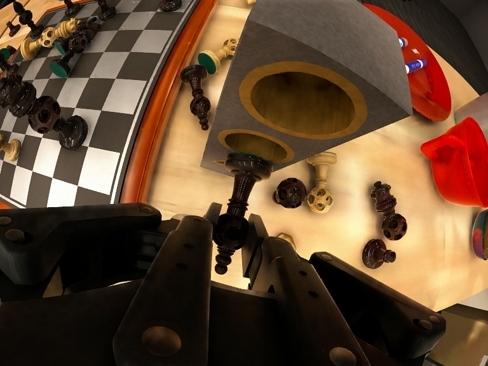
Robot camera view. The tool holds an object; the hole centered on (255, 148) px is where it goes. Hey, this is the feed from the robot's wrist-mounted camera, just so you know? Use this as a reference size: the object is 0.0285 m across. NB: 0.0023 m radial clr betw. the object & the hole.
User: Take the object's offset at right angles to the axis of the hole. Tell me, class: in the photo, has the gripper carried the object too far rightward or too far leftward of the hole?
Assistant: It has carried it too far leftward.
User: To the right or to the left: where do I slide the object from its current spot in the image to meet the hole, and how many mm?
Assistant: To the right, 0.9 mm
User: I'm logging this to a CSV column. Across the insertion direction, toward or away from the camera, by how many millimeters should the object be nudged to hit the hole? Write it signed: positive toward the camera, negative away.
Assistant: 17.2
